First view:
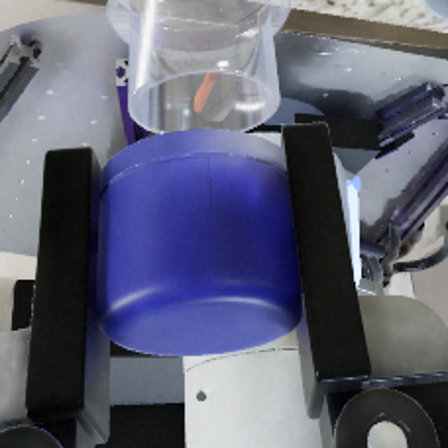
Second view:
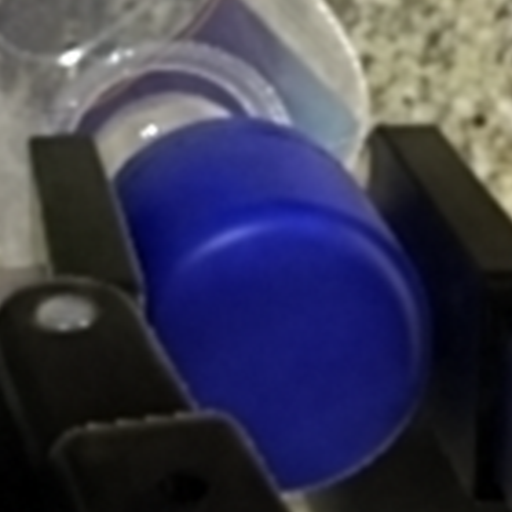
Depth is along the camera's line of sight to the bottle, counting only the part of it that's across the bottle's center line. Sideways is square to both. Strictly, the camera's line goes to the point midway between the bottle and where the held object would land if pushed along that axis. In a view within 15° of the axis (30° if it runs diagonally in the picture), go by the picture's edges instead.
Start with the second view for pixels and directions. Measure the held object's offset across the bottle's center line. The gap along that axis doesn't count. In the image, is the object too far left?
No
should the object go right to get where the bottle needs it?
no
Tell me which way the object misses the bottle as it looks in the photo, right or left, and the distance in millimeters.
Right, 2.0 millimeters
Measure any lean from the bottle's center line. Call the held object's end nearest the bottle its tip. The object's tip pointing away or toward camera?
toward
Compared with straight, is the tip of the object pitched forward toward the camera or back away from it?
The tip is pitched forward toward the camera.
